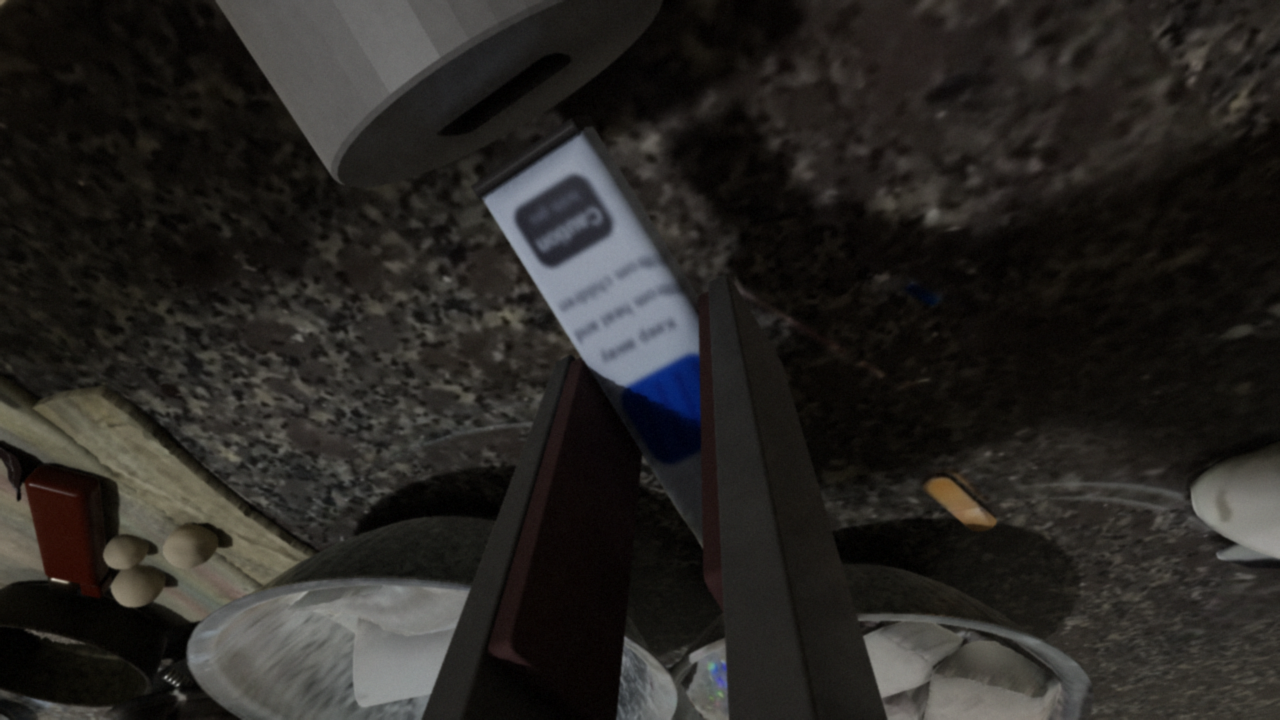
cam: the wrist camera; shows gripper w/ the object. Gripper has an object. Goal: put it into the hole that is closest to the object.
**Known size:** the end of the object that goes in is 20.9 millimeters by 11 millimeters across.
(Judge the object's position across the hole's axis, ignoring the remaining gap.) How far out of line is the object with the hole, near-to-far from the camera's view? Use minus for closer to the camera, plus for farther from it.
+3.4 mm

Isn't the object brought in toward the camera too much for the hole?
No

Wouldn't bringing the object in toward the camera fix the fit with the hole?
Yes

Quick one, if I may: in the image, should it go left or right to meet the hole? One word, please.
right
